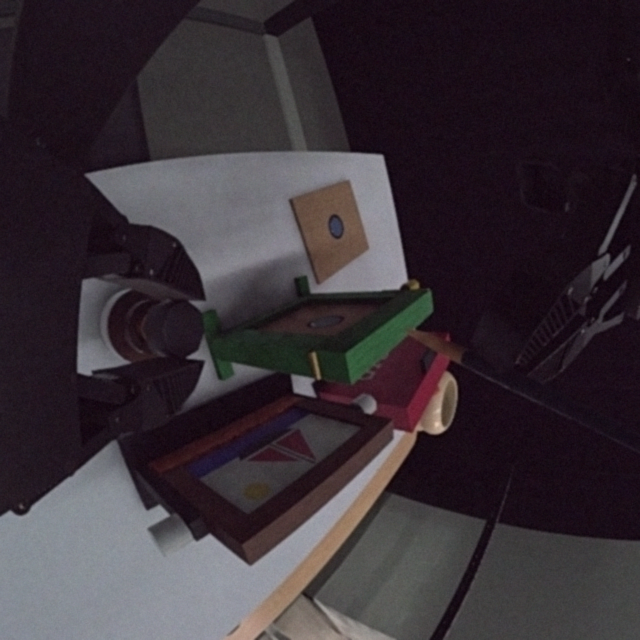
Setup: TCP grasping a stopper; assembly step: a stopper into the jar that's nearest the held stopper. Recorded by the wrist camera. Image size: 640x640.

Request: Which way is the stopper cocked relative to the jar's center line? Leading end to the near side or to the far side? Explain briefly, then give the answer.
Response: If it were straight, the stopper would be seen about 22° from end-on
It's seen about 38° from end-on
Its back end leans 38 - 22 = 16° to the far side, so its leading end points to the near side
So: near side
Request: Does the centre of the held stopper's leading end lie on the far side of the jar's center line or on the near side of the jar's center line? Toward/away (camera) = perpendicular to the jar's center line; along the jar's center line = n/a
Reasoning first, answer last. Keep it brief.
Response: Leading end at [153, 327], jar at [153, 327]
Gap along the axis ≈ 8.7 mm
Pushed straight in, it lands at [148, 327]
Its miss has a component of 5.0 px to the near side
Scale that way ≈ 1.44 px/mm
Offset = 5.0 / 1.44 = 3.5 mm
So: near side
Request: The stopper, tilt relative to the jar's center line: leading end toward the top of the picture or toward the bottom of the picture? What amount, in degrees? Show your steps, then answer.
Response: Leading end at [153, 327]
20 mm back along its center line: [174, 328]
If it were straight, that would be at [166, 329]
The difference has a component of 1.3 px toward the top of the picture
At about 1.81 px/mm, that's 1.3 / 1.81 = 0.7 mm
Its back end leans asin(0.7 / 20) = 2° that way, so its leading end points toward the bottom of the picture
So: down, 2°
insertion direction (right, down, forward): [-0.77, -0.02, 0.64]
